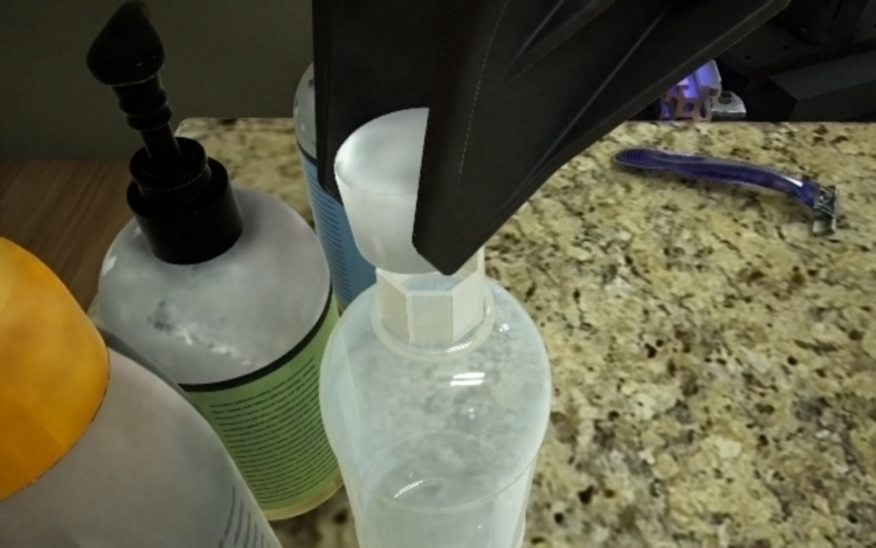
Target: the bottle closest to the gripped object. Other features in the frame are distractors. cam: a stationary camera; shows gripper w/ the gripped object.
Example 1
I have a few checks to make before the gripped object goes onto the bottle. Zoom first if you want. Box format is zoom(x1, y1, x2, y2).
zoom(300, 100, 550, 350)
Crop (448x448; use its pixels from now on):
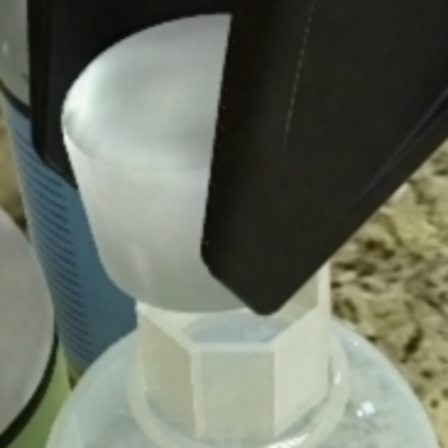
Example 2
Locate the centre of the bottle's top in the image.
(234, 279)
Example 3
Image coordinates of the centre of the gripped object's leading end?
(223, 225)
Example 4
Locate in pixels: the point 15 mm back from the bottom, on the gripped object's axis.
(198, 116)
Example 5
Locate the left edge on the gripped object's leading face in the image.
(99, 243)
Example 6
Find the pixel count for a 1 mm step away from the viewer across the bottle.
6.4
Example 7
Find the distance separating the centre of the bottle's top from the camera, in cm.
13.5 cm
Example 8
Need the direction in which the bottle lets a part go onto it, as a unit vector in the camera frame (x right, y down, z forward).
[0.02, 0.66, 0.75]
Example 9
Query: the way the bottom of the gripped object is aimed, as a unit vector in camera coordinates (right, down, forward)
[0.16, 0.71, 0.69]
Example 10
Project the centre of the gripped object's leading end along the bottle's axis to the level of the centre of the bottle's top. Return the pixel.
(224, 252)
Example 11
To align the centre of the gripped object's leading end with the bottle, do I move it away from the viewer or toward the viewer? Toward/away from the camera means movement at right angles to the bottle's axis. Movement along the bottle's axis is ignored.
toward
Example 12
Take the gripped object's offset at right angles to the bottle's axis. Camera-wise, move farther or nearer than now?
Nearer
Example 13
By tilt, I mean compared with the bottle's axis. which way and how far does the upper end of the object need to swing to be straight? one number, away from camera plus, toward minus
-4°
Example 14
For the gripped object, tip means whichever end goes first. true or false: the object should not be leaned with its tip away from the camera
false
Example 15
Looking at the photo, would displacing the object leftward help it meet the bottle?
No
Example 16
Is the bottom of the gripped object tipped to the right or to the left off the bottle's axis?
right
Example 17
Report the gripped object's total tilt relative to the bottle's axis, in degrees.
9 degrees
